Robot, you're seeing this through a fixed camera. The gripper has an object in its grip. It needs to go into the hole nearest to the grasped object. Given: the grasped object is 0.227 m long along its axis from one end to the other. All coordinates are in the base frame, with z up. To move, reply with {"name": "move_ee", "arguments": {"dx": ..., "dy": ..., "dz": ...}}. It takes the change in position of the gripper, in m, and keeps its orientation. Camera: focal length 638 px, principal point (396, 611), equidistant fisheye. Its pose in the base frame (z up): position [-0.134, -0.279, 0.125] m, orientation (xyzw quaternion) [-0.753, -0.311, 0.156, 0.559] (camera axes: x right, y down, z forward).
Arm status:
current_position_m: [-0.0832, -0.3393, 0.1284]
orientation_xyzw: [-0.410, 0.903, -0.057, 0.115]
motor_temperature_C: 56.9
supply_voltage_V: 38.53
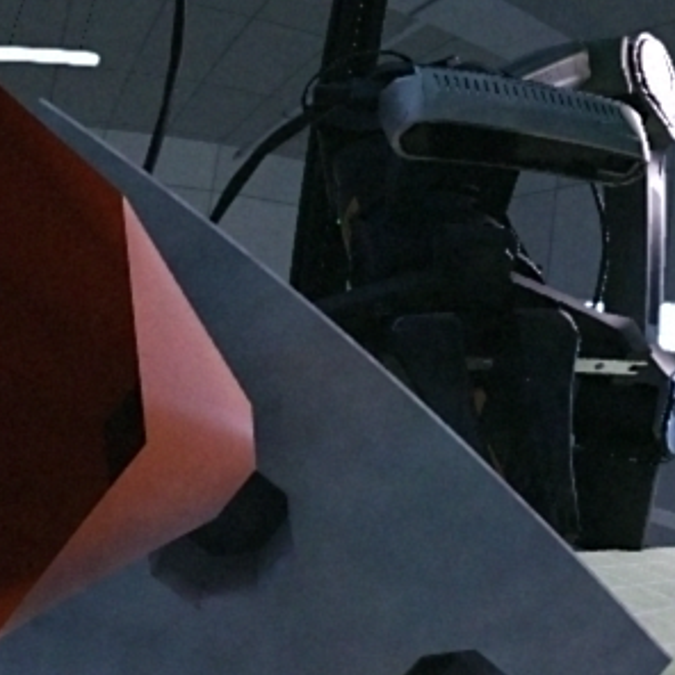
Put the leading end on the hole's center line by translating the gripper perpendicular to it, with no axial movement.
{"name": "move_ee", "arguments": {"dx": 0.0026, "dy": 0.0033, "dz": -0.0118}}
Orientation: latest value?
[-0.410, 0.903, -0.057, 0.115]
